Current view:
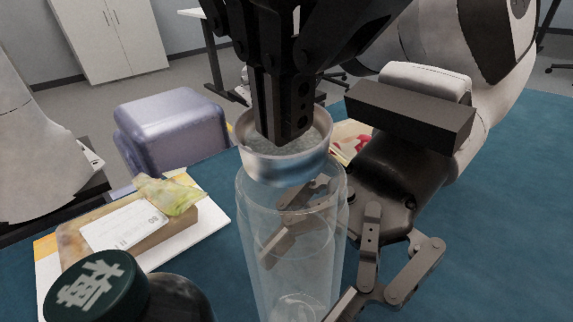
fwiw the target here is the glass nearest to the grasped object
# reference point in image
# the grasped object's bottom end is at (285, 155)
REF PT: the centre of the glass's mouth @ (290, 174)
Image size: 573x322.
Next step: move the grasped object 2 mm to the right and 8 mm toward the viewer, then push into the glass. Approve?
Not yet. Tilt the grasped object's tail end 8 degrees away from the viewer, pivoting on its leading end. Then make that move, and guide it straight in.
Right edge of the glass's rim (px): (339, 171)
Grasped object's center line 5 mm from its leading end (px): (284, 148)
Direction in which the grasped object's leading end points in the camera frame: [0.06, 0.72, 0.69]
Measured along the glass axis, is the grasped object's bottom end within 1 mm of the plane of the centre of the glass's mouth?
No
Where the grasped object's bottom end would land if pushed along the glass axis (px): (285, 166)
